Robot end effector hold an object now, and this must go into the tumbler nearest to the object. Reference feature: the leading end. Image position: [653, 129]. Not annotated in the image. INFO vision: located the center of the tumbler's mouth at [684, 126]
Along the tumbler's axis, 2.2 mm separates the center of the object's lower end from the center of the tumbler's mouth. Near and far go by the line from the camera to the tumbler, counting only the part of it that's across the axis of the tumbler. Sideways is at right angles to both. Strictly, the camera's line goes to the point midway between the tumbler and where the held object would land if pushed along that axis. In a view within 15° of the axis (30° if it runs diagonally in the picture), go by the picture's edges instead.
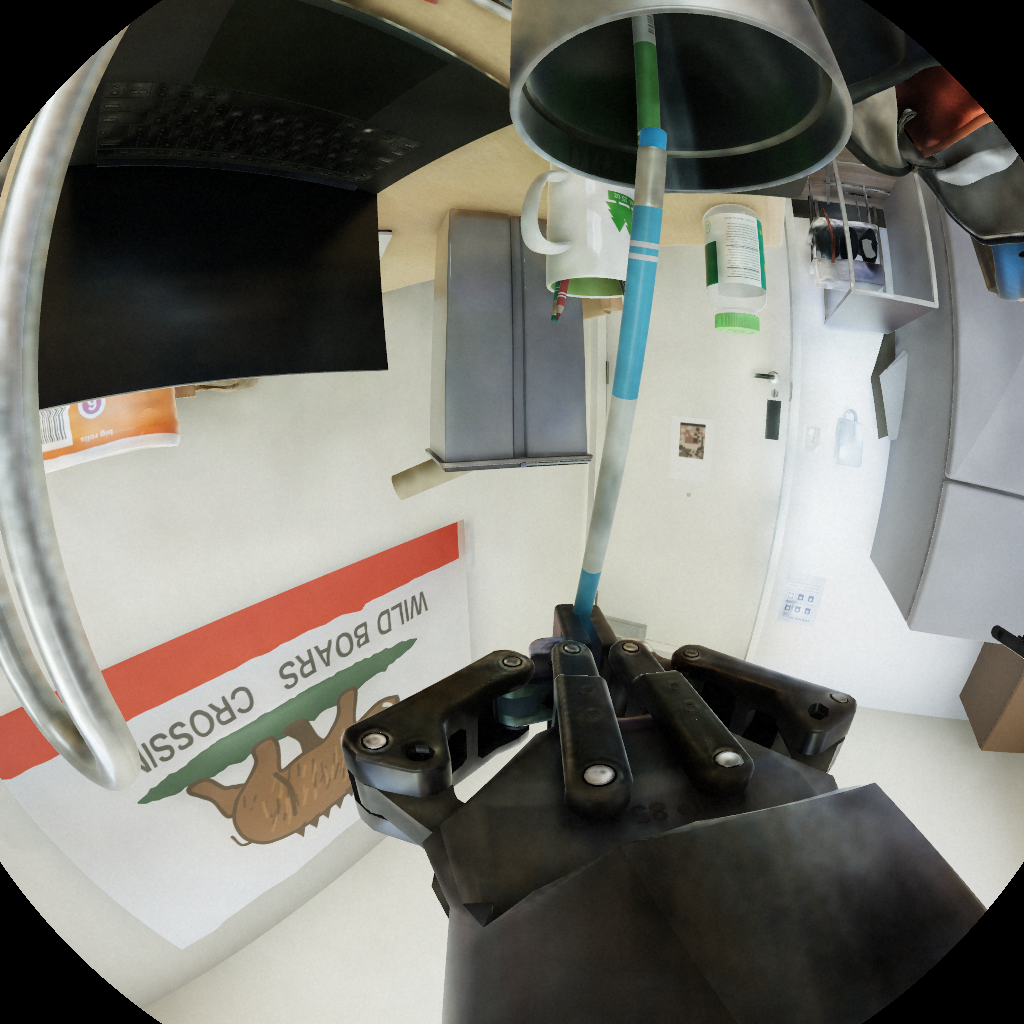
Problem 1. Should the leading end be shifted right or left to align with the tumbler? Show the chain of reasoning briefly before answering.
Leading end at [653, 129], tumbler at [684, 126]
Gap along the axis ≈ 2.2 mm
Pushed straight in, it lands at [652, 122]
Its miss has a component of 31.5 px left
Scale that way ≈ 4.32 px/mm
Offset = 31.5 / 4.32 = 7.3 mm
So: Right
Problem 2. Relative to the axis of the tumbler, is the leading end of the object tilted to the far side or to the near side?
Near side
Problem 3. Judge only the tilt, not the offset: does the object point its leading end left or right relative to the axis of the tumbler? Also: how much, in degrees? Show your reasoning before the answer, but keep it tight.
Leading end at [653, 129]
50 mm back along its center line: [634, 326]
If it were straight, that would be at [665, 330]
The difference has a component of 36.1 px left
At about 4.39 px/mm, that's 36.1 / 4.39 = 8.2 mm
Its tail end leans asin(8.2 / 50) = 9° that way, so its leading end points right
So: Right, 9°
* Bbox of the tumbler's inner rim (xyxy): [517, 16, 845, 192]
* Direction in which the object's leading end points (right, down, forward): [0.04, -0.81, -0.59]
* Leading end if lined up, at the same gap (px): [685, 133]
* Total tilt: 20°
